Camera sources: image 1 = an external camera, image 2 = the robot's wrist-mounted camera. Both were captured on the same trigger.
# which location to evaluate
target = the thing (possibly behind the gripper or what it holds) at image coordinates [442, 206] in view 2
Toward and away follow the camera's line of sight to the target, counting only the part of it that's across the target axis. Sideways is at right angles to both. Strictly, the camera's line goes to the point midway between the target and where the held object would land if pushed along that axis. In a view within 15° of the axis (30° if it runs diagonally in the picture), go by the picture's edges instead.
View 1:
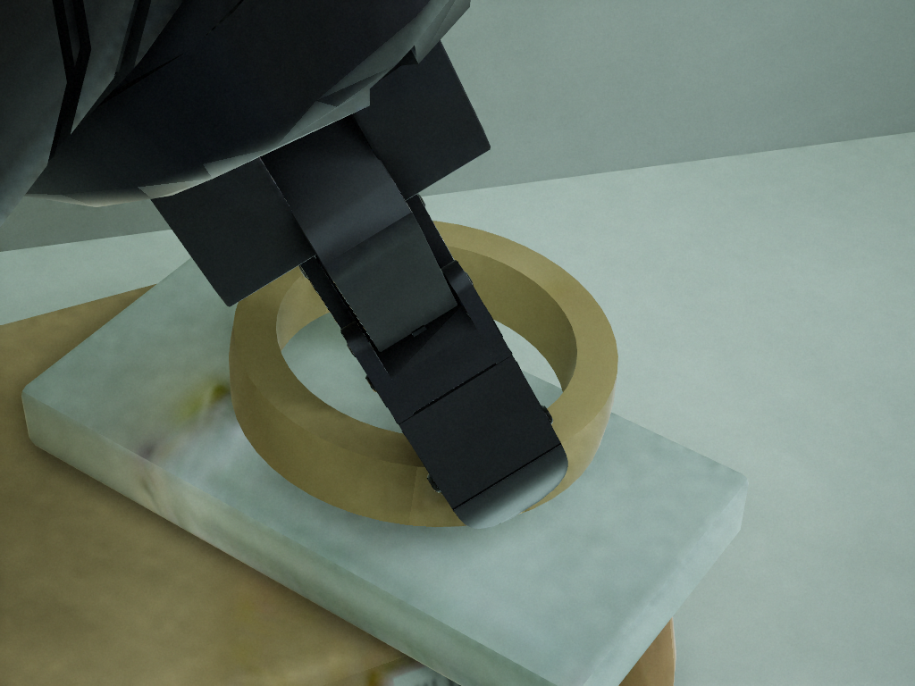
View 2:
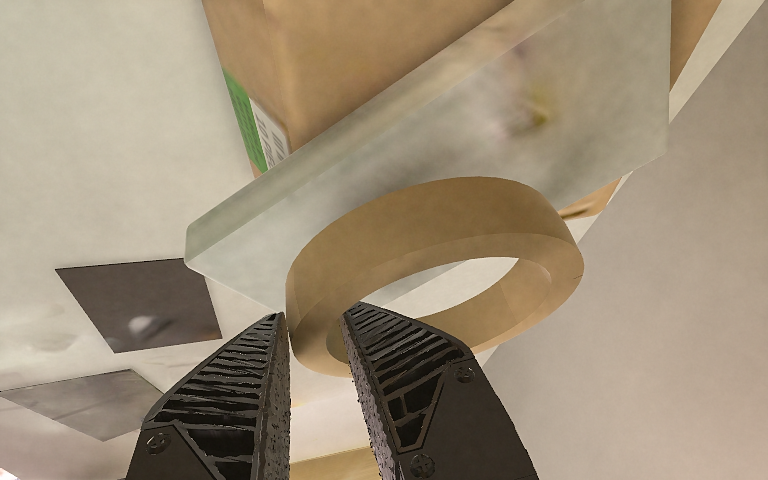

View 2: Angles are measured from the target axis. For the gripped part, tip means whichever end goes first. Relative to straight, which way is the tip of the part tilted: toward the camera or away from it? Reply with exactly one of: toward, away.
toward
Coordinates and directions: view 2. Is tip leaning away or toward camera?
toward
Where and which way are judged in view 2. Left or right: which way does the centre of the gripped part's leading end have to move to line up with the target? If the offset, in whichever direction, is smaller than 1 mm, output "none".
right
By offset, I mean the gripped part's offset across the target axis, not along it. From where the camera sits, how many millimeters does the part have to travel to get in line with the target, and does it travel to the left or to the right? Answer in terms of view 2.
16.6 mm, to the right
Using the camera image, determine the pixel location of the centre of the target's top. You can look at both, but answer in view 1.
[378, 430]
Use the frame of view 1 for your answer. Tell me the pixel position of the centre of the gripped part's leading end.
[419, 393]
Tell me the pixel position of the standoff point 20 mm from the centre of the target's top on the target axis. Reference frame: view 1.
[377, 375]
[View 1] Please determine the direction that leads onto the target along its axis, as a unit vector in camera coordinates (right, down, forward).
[-0.02, 0.75, 0.66]
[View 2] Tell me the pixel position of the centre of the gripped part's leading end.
[423, 272]
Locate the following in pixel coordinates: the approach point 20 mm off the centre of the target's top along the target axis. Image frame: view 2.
[461, 243]
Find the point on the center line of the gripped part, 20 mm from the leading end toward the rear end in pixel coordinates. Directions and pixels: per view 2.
[439, 323]
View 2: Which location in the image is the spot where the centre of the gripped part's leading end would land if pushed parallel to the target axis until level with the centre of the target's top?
[403, 221]
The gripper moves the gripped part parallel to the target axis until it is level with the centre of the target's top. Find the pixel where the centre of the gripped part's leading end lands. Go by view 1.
[418, 463]
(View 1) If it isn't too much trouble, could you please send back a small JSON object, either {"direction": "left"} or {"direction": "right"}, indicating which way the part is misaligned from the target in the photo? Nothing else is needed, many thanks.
{"direction": "right"}
